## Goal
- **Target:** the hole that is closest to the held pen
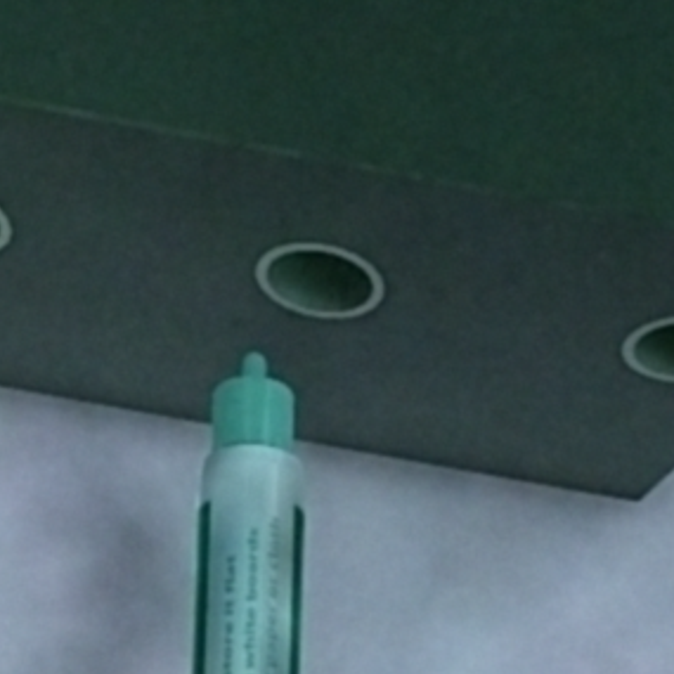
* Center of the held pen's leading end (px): x=254, y=354
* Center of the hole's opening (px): x=319, y=282
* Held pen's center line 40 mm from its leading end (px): x=246, y=600
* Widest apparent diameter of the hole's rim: 109 px
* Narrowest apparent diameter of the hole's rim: 60 px
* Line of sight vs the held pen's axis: 59.1°
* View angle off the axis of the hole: 59.9°
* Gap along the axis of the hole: 13.3 mm
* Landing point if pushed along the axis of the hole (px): x=269, y=274
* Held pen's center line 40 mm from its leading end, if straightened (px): x=210, y=602
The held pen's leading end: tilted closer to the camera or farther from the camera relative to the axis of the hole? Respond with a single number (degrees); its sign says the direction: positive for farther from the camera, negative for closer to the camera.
+4.5
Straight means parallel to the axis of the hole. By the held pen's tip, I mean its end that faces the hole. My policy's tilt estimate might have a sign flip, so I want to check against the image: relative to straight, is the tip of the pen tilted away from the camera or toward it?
The tip is tilted away from the camera.
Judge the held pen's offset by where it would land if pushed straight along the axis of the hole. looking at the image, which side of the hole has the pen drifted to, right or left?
left
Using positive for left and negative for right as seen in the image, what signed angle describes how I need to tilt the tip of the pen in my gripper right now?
-7.7°
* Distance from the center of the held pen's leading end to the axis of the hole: 8.1 mm
